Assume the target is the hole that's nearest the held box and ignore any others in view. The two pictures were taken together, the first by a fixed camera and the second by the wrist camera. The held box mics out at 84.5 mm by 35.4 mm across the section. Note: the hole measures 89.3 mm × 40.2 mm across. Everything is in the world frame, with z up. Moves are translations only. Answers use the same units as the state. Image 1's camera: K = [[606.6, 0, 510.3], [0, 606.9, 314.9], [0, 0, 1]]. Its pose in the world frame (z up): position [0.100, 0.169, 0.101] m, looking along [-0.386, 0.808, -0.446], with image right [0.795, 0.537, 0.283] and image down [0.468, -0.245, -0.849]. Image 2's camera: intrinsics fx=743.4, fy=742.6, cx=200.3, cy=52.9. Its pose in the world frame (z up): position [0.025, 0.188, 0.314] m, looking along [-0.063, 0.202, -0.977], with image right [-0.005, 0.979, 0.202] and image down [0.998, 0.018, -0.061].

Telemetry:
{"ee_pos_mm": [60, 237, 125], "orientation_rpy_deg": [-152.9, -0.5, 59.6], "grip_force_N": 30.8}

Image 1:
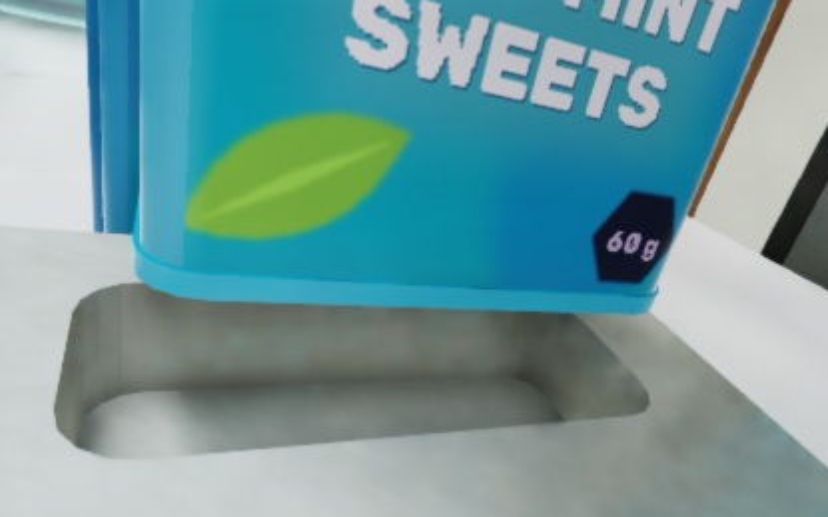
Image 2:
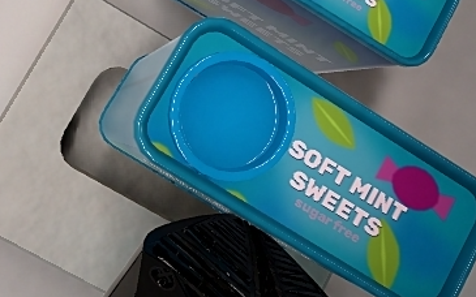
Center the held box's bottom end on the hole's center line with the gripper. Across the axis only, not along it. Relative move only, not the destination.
[6, -9, 0]
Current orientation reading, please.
[-152.9, -0.5, 59.6]
